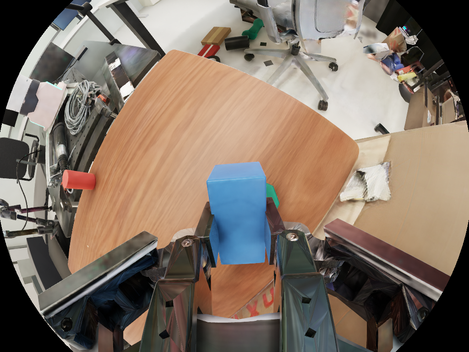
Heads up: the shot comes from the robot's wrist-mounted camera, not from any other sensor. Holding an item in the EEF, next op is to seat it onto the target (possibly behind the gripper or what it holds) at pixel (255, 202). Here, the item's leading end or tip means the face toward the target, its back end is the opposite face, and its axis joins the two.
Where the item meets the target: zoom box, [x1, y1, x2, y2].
[180, 140, 320, 280]
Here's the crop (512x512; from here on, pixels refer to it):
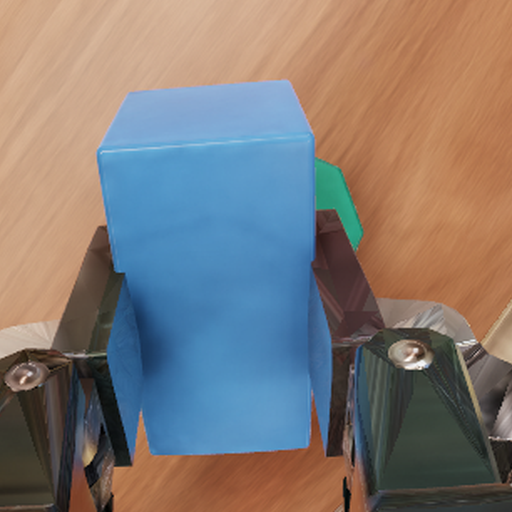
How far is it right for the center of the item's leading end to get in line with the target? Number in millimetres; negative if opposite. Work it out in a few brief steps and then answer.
Leading end at (219, 235), target at (274, 229)
Gap along the axis ≈ 19.3 mm
Pushed straight on, it lands at (231, 228)
Its miss has a component of 43.9 px left
Scale that way ≈ 4.47 px/mm
Offset = 43.9 / 4.47 = 9.8 mm
Final answer: 9.8
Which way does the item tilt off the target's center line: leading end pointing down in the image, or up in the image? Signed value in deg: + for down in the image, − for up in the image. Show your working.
Leading end at (219, 235)
20 mm back along its center line: (220, 293)
If it were straight, that would be at (203, 244)
The difference has a component of 50.1 px down in the image
At about 6.12 px/mm, that's 50.1 / 6.12 = 8.2 mm
Its back end leans asin(8.2 / 20) = 24° that way, so its leading end points up in the image
Final answer: -24
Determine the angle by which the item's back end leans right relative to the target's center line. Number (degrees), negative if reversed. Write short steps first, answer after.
Leading end at (219, 235)
20 mm back along its center line: (220, 293)
If it were straight, that would be at (203, 244)
The difference has a component of 15.4 px right
At about 6.16 px/mm, that's 15.4 / 6.16 = 2.5 mm
Its back end leans asin(2.5 / 20) = 7° that way, so its leading end points left
Final answer: 7
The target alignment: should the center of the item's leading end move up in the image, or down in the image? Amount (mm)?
0.3 mm down
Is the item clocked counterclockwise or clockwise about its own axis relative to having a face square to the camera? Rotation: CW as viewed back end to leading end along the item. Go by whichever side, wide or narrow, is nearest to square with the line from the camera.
Counterclockwise
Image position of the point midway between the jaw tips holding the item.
(219, 266)
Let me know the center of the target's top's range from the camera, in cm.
13.4 cm
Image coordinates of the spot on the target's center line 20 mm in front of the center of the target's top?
(270, 236)
